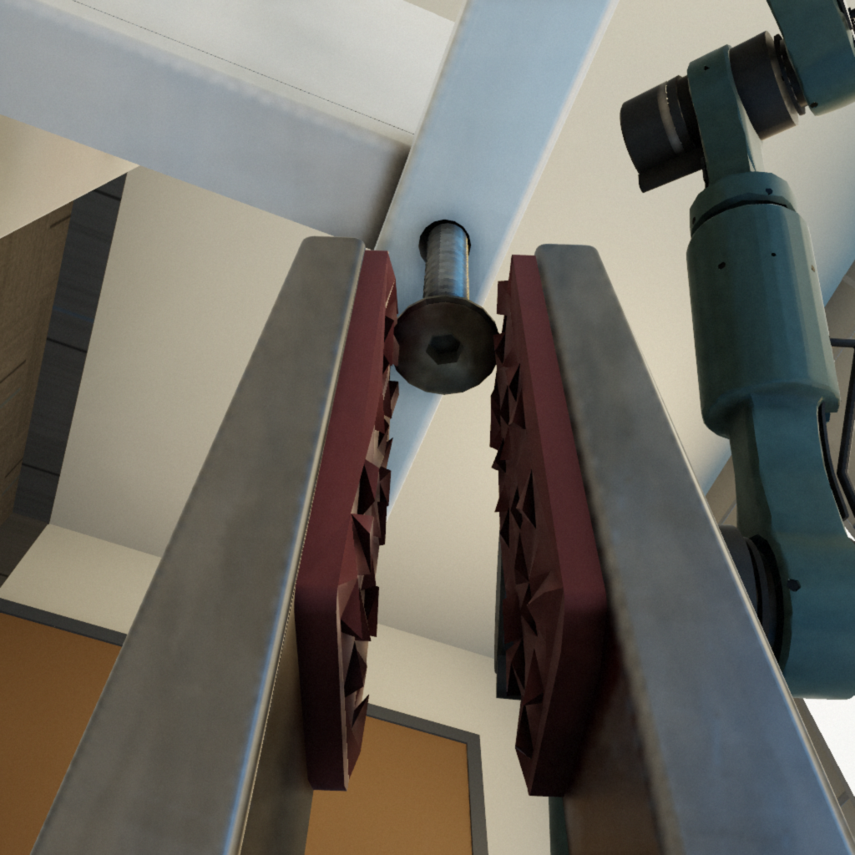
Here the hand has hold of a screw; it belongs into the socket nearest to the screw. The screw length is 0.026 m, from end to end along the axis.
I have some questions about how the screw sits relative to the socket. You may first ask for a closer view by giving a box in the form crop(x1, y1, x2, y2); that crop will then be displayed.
crop(340, 170, 550, 380)
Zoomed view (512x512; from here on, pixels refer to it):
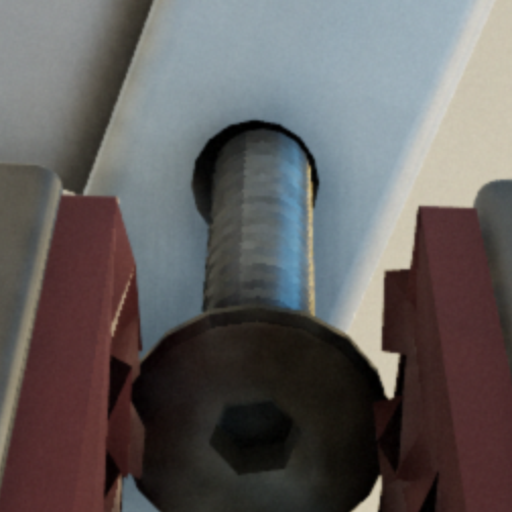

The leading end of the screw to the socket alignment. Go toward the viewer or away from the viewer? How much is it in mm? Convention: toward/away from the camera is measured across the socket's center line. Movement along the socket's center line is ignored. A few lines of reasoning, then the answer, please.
Leading end at (261, 172), socket at (255, 184)
Gap along the axis ≈ 3.2 mm
Pushed straight in, it lands at (261, 154)
Its miss has a component of 29.5 px toward the viewer
Scale that way ≈ 19.77 px/mm
Offset = 29.5 / 19.77 = 1.5 mm
Answer: away, 1.5 mm

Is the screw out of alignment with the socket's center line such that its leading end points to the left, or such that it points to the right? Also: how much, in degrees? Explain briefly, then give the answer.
Leading end at (261, 172)
20 mm back along its center line: (256, 365)
If it were straight, that would be at (265, 313)
The difference has a component of 9.8 px to the left
At about 25.04 px/mm, that's 9.8 / 25.04 = 0.4 mm
Its back end leans asin(0.4 / 20) = 1° that way, so its leading end points to the right
Answer: right, 1°

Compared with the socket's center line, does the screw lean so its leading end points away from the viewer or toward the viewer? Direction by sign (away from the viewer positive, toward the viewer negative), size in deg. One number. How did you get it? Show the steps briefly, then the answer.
If it were straight, the screw would be seen about 16° from end-on
It's seen about 22° from end-on
Its back end leans 22 - 16 = 6° away from the viewer, so its leading end points toward the viewer
Answer: -6
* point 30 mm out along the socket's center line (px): (258, 416)
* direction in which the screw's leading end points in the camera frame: [0.03, -0.58, 0.82]
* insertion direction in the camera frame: [0.01, -0.48, 0.88]
